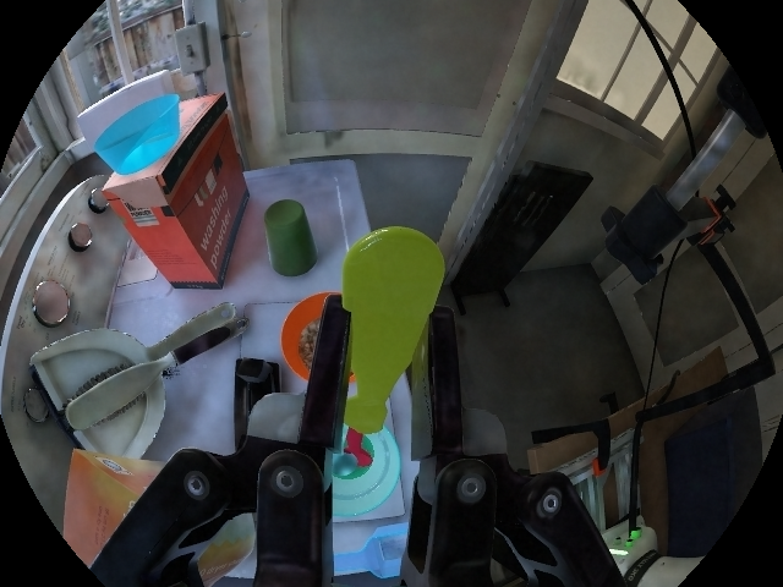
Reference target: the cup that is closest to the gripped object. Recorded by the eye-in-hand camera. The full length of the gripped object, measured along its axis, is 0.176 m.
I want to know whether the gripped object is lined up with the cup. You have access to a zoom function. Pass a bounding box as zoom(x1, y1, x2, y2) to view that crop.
zoom(210, 270, 520, 580)
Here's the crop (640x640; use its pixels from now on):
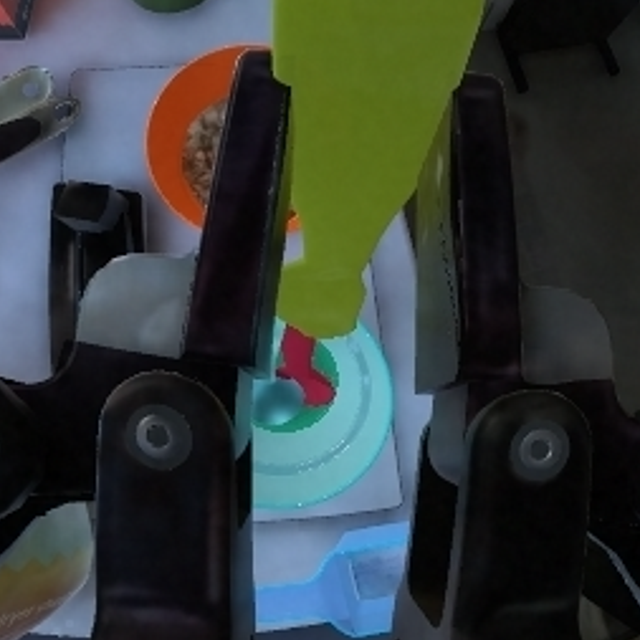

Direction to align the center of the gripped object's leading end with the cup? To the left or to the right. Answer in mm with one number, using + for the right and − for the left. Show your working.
Leading end at (322, 337), cup at (272, 398)
Gap along the axis ≈ 6.0 mm
Pushed straight in, it lands at (322, 338)
Its miss has a component of 48.1 px to the right
Scale that way ≈ 2.82 px/mm
Offset = 48.1 / 2.82 = 17.1 mm
Answer: -17.1

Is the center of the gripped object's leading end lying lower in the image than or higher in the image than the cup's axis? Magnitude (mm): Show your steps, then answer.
Leading end at (322, 337), cup at (272, 398)
Gap along the axis ≈ 6.0 mm
Pushed straight in, it lands at (322, 338)
Its miss has a component of 62.5 px toward the top of the picture
Scale that way ≈ 2.69 px/mm
Offset = 62.5 / 2.69 = 23.2 mm
Answer: 23.2 mm higher

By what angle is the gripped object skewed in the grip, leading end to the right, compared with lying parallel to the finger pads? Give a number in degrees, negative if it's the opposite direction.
0

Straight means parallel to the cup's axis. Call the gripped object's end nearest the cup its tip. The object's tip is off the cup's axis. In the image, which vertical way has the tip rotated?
Down

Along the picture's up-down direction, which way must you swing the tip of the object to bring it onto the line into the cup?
Upward
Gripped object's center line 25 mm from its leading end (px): (326, 322)
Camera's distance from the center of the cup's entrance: 21.8 cm
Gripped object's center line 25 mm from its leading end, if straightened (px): (326, 336)
